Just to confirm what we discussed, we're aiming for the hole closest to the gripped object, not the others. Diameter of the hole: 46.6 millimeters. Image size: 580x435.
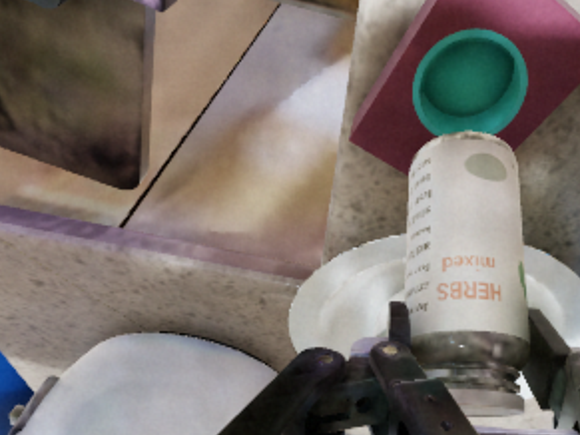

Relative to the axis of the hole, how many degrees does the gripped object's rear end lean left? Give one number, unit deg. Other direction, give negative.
4
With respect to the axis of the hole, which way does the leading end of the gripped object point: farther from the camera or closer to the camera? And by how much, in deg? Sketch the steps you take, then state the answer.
If it were straight, the gripped object would be seen about 33° from end-on
It's seen about 53° from end-on
Its rear end leans 53 - 33 = 20° farther from the camera, so its leading end points closer to the camera
Answer: 20° closer
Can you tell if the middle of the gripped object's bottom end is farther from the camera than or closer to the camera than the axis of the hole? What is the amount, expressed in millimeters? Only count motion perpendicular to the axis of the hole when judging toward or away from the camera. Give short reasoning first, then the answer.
Leading end at (462, 163), hole at (468, 91)
Gap along the axis ≈ 37.9 mm
Pushed straight in, it lands at (458, 120)
Its miss has a component of 26.9 px farther from the camera
Scale that way ≈ 1.99 px/mm
Offset = 26.9 / 1.99 = 13.5 mm
Answer: 13.5 mm farther
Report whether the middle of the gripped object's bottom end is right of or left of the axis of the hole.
Left
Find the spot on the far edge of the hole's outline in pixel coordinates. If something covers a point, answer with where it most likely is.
(473, 136)
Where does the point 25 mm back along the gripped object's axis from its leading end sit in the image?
(462, 213)
